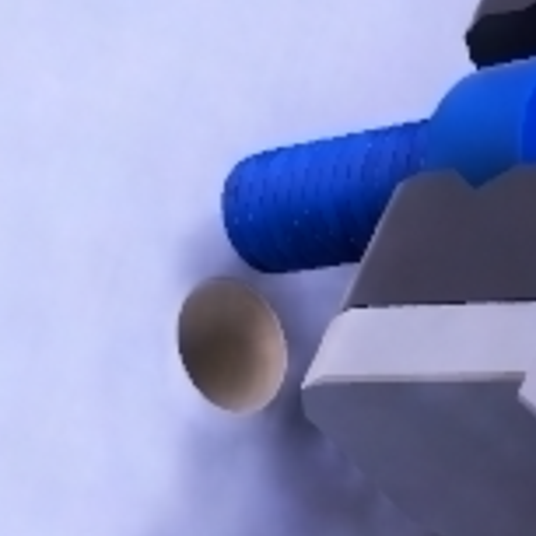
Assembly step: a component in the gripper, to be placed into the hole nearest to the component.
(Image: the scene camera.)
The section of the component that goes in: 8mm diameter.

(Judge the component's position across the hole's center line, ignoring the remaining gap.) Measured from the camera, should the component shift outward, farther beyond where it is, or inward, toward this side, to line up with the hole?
Inward

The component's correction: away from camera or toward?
Toward the camera.

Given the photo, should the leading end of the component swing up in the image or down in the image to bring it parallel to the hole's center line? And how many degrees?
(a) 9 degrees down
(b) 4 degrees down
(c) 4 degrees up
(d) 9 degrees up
a
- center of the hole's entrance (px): (233, 345)
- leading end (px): (267, 213)
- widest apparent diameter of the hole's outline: 136 px
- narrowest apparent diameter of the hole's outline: 101 px
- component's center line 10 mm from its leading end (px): (376, 194)
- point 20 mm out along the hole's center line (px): (440, 268)
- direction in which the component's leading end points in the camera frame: [-0.59, 0.03, 0.81]

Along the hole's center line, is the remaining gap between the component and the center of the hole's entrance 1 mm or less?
no
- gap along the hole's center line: 4.9 mm
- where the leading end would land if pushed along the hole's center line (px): (221, 232)
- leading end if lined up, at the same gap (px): (280, 327)
